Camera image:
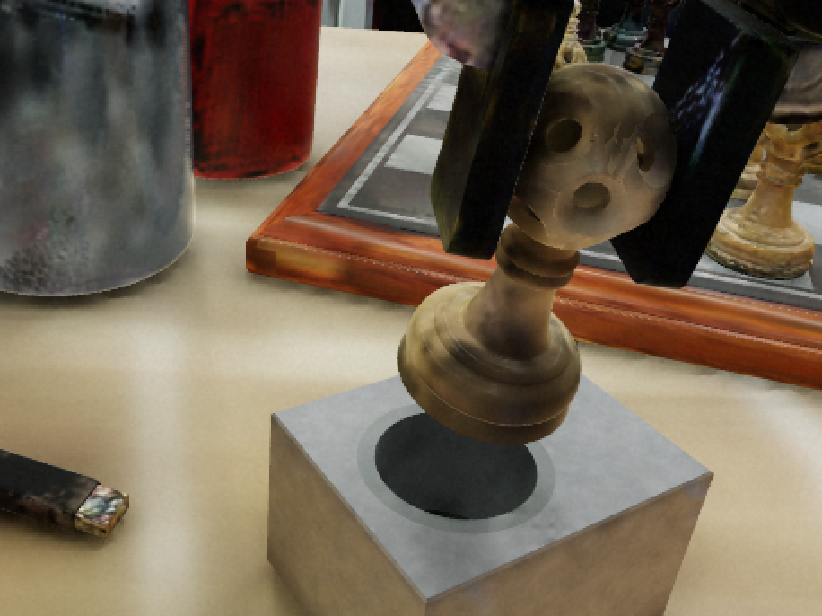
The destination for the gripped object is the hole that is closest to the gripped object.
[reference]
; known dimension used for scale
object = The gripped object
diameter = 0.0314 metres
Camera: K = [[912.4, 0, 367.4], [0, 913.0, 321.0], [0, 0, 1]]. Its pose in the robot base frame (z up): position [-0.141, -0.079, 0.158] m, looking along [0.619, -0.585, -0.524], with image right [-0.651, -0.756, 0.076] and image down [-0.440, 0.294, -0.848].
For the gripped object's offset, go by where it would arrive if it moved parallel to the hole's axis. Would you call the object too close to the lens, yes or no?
Yes

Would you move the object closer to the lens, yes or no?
No

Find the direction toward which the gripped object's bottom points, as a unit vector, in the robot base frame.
[0.23, -0.01, -0.97]

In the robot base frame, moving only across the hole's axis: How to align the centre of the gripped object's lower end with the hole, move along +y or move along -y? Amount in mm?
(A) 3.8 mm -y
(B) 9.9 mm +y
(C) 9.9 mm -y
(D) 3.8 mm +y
A

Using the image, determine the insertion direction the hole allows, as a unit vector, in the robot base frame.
[0.00, 0.00, -1.00]

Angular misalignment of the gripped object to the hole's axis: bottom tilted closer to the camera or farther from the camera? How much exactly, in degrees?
9 deg farther

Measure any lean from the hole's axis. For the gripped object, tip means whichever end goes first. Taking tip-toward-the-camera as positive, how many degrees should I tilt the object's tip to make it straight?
9 degrees

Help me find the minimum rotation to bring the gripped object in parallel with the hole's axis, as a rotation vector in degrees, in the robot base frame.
[0, 13, 0]

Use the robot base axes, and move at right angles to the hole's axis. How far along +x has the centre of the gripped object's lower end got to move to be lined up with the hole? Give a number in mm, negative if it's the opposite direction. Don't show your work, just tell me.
+6.0

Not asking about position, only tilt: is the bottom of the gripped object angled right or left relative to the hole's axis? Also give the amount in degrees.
10 deg left
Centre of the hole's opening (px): (455, 461)
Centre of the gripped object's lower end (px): (483, 376)
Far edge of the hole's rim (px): (464, 413)
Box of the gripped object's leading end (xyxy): [396, 314, 568, 446]
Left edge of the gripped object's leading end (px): (397, 349)

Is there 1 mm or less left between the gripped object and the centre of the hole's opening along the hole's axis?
No
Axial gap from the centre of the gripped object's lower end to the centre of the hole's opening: 25.5 mm
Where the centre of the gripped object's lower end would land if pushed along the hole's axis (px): (464, 485)
